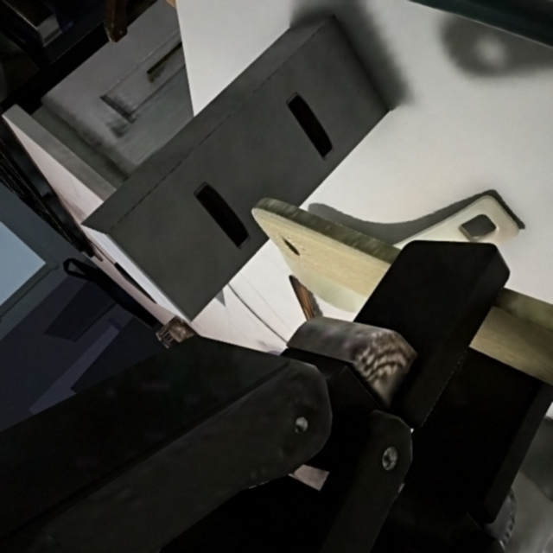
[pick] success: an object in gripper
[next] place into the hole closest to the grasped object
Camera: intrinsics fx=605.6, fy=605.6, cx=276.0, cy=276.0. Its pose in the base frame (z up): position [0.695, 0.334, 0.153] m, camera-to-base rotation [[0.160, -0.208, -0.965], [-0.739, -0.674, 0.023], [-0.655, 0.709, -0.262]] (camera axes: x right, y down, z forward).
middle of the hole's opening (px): [223, 215]
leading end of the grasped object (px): [268, 224]
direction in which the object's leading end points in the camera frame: [-0.44, -0.25, 0.86]
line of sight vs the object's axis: 27.8°
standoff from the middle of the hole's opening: 29.6 mm
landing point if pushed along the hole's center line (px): [229, 217]
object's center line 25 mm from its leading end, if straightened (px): [308, 232]
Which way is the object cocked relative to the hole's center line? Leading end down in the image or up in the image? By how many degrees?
5.0° up
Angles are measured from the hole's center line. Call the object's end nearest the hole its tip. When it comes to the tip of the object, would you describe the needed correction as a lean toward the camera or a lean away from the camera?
Toward
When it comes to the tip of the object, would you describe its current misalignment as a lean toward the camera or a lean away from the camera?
Away
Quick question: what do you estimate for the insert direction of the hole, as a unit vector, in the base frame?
[-0.86, 0.52, 0.00]
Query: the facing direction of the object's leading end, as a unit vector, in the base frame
[-0.85, 0.51, -0.11]
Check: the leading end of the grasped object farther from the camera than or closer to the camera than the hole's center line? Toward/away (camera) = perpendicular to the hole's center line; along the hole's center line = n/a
farther
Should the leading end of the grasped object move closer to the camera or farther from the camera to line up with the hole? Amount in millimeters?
2.7 mm closer
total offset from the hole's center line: 2.7 mm
